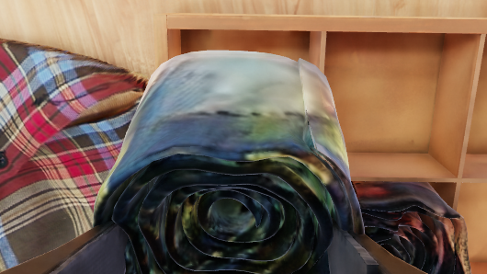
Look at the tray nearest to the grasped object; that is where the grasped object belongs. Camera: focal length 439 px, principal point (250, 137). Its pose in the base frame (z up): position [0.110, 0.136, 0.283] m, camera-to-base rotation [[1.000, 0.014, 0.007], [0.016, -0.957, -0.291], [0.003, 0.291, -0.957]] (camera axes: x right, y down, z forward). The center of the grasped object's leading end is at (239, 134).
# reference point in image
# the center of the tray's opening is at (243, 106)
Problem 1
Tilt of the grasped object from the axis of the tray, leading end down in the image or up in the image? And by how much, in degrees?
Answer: 20° up
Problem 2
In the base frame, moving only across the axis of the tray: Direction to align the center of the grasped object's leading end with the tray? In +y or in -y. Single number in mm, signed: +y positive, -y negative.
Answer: 0.1
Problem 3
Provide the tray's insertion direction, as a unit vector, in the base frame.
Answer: [0.00, 0.00, -1.00]
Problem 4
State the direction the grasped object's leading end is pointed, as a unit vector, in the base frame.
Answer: [0.02, 0.34, -0.94]
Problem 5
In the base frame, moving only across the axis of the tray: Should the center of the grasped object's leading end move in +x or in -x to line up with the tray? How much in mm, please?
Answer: 1.1 mm +x
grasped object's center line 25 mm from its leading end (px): (236, 174)
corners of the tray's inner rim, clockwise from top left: (166, 28), (322, 30), (313, 176), (172, 174)
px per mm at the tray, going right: 1.8
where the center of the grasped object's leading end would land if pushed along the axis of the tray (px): (241, 106)
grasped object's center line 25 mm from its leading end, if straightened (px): (238, 154)
